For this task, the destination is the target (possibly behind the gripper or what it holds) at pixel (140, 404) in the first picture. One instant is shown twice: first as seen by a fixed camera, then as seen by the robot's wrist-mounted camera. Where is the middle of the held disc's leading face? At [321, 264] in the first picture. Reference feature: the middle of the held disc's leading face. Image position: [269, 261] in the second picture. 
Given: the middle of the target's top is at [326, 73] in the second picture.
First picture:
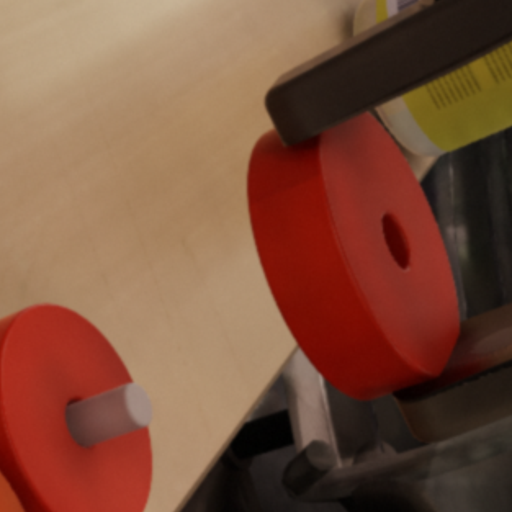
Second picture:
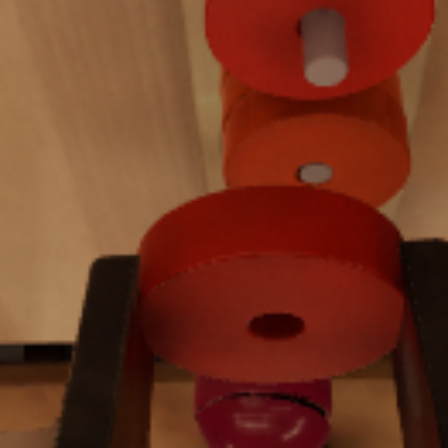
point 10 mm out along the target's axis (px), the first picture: [198, 383]
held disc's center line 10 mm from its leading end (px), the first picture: [393, 236]
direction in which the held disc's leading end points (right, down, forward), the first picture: [-0.76, 0.29, 0.58]
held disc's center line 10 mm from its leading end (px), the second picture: [271, 325]
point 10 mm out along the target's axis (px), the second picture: [329, 124]
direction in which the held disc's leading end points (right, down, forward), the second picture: [0.03, -0.86, 0.51]
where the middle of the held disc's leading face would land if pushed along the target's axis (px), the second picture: [266, 74]
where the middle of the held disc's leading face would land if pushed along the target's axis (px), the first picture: [111, 346]
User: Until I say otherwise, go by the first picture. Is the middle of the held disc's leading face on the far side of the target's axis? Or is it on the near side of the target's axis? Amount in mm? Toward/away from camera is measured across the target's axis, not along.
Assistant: 1.8 mm to the near side
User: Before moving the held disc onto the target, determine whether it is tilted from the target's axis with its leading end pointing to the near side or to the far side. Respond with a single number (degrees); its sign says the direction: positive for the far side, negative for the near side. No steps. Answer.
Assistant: -1
